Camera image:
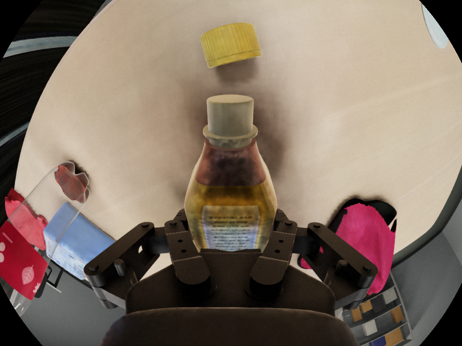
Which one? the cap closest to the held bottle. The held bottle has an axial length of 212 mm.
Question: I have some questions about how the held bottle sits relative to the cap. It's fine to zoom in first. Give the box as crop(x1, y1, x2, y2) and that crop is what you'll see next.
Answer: crop(90, 0, 330, 240)
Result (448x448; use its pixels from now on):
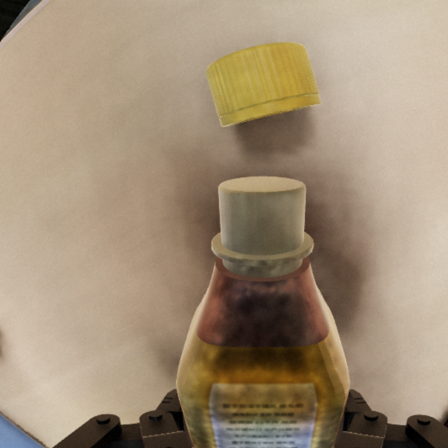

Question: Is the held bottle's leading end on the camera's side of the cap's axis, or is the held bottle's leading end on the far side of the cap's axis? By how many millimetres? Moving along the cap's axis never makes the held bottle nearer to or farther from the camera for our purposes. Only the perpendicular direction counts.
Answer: Hard to tell from this view: probably between 20.0 mm to the camera's side and 9.0 mm to the far side. I'd look again from closer, or from another side.

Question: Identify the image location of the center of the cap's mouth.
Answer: (271, 114)

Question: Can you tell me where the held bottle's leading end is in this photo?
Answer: (262, 183)

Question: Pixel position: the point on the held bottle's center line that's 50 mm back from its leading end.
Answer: (262, 322)

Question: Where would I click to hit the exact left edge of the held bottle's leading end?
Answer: (218, 184)

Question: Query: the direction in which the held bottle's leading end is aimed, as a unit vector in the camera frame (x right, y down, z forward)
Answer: [0.00, -0.81, -0.58]

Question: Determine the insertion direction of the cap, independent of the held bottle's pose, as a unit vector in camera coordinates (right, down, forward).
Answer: [-0.25, -0.80, -0.55]

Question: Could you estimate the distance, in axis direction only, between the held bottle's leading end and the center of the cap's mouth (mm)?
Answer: 19.4 mm

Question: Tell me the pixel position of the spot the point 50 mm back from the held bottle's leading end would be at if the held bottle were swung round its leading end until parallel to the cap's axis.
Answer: (297, 320)

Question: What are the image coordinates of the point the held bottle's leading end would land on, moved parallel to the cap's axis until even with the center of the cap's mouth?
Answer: (244, 120)
